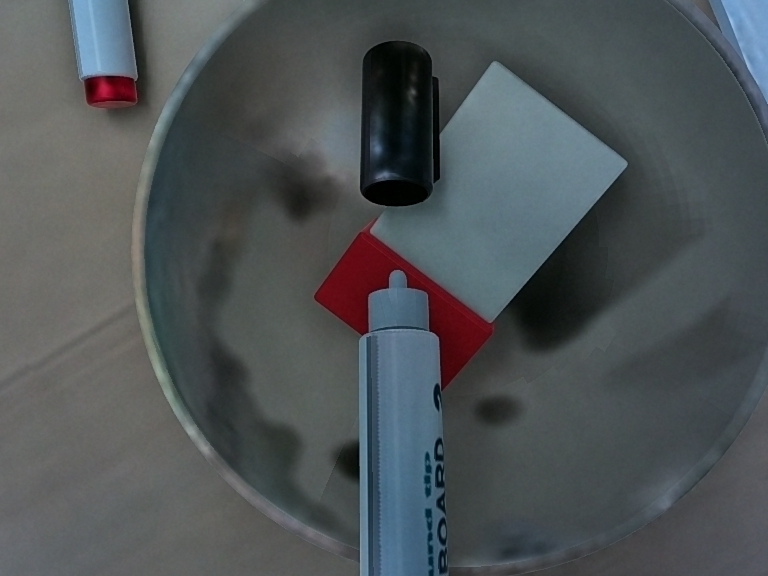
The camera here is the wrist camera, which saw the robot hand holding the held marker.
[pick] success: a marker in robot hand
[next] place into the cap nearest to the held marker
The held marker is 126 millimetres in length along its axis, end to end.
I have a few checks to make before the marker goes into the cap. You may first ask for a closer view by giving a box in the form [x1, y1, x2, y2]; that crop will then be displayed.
[140, 80, 560, 500]
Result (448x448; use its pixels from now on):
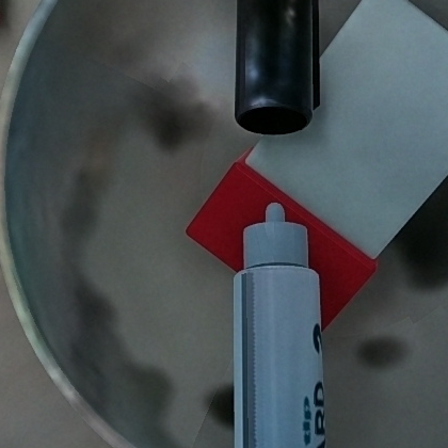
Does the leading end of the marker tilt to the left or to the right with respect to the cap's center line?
left
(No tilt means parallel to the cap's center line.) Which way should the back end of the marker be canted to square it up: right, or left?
It should be canted left.
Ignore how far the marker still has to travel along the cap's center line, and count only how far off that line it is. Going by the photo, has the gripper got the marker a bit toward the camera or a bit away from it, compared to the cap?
A bit toward the camera, 1.8 mm.
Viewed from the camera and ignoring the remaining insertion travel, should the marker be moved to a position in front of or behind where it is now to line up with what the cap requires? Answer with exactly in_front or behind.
behind
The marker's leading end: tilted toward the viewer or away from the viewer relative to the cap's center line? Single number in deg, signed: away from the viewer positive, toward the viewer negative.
1
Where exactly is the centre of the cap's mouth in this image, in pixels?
[273, 121]
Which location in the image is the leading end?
[274, 203]
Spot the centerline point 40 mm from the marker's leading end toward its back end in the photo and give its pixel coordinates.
[280, 433]
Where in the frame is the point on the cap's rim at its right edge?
[307, 121]
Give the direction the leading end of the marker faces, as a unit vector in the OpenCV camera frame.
[-0.02, -0.96, 0.29]
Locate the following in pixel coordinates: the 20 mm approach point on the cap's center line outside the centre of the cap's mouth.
[273, 223]
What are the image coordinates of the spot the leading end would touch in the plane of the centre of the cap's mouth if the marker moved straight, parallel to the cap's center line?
[275, 117]
